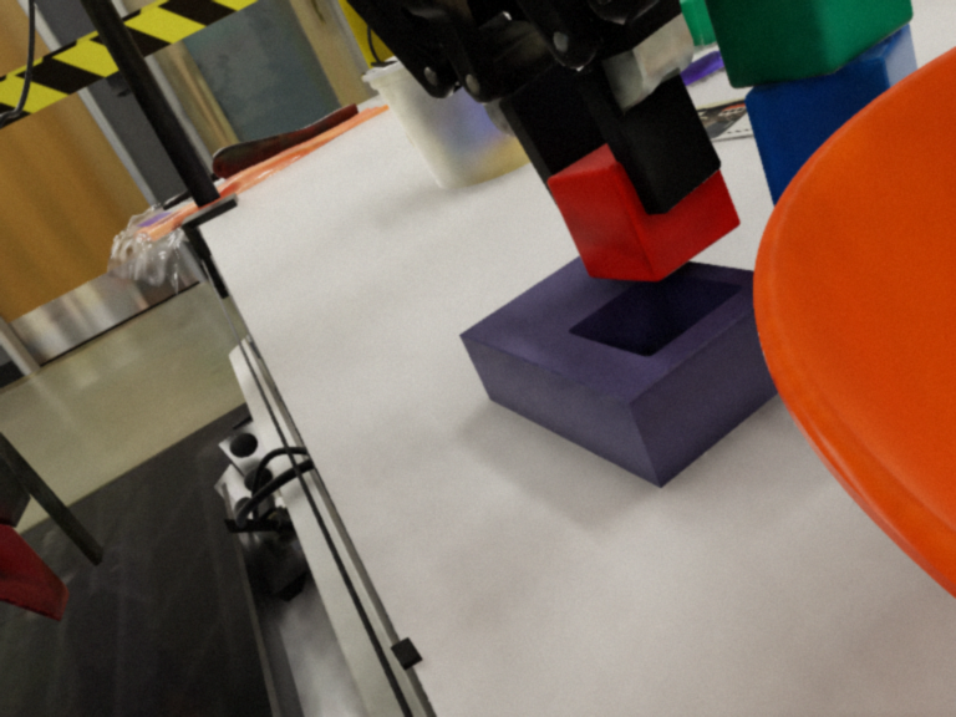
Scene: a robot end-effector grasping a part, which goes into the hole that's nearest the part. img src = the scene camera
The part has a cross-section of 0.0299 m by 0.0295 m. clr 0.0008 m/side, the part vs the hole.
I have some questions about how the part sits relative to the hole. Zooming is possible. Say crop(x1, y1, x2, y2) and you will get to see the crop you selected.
crop(490, 160, 890, 560)
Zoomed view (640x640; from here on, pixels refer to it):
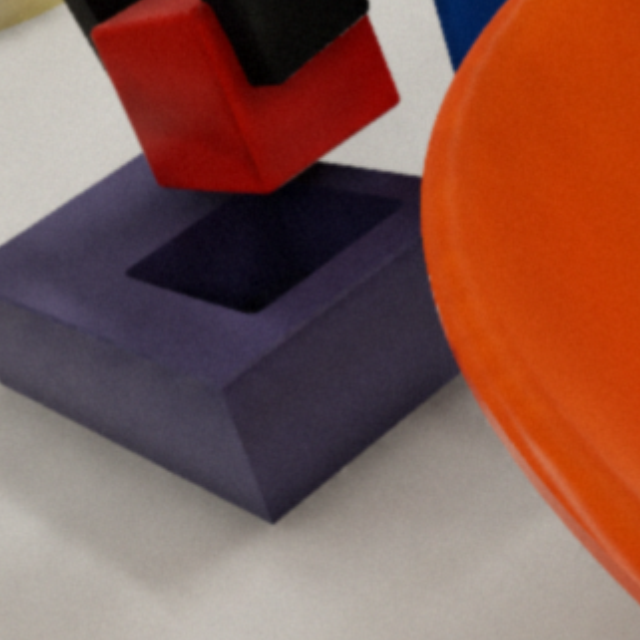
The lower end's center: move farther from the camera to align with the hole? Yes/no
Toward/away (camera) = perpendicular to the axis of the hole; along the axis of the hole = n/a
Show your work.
Lower end at x=276, y=148, hole at x=258, y=239
Gap along the axis ≈ 4.3 mm
Pushed straight in, it lands at x=283, y=171
Its miss has a component of 55.9 px farther from the camera
Scale that way ≈ 2.72 px/mm
Offset = 55.9 / 2.72 = 20.6 mm
Final answer: no
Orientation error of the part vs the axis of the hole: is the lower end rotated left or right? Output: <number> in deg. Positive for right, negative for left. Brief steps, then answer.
Lower end at x=276, y=148
10 mm back along its center line: x=253, y=93
If it were straight, that would be at x=257, y=93
The difference has a component of 4.1 px left
At about 6.53 px/mm, that's 4.1 / 6.53 = 0.6 mm
Its upper end leans asin(0.6 / 10) = 3° that way, so its lower end points right
Final answer: 3
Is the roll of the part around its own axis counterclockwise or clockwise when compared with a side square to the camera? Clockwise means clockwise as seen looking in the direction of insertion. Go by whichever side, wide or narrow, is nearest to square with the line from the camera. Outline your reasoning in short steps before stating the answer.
Across its lower end, its midline runs from x=208, y=194 to x=340, y=104
Square to the camera, that would run from x=190, y=184 to x=364, y=111
So it's rolled about 34° counterclockwise
Final answer: counterclockwise
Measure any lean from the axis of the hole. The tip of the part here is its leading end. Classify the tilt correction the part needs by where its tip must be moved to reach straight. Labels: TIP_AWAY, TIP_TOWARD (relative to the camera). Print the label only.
TIP_AWAY
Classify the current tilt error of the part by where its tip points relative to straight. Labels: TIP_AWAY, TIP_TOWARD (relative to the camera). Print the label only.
TIP_TOWARD
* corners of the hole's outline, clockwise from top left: x=120, y=274, x=262, y=175, x=409, y=201, x=253, y=317
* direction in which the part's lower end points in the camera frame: [0.44, 0.84, 0.33]
